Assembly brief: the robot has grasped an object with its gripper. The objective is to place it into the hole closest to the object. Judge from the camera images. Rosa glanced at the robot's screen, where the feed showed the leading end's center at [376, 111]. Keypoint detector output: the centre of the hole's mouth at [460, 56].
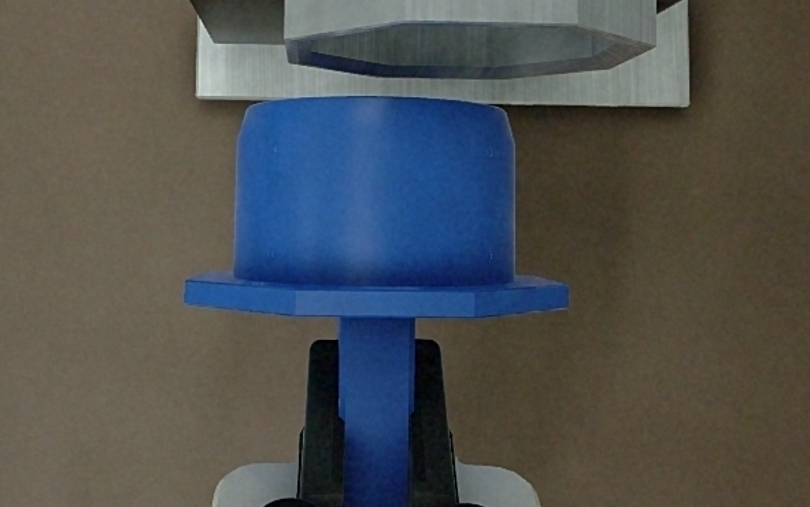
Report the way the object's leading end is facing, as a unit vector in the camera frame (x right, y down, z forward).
[0.01, -1.00, 0.09]

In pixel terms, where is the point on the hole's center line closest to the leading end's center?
[460, 106]

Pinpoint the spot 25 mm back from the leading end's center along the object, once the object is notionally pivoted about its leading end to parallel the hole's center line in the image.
[374, 254]

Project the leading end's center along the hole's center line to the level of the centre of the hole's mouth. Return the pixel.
[376, 64]

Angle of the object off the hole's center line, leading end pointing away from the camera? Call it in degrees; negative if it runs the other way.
0.6

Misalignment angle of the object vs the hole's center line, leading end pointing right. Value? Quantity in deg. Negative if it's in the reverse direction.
0.2

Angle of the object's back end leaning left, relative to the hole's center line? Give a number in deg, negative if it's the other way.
0.2

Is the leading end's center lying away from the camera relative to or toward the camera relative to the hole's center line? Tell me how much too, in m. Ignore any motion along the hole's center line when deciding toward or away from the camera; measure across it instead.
away, 0.010 m

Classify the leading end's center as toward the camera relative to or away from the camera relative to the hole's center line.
away

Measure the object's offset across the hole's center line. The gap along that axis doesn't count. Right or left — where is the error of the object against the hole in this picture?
Left

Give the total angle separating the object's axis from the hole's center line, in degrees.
0.6 deg
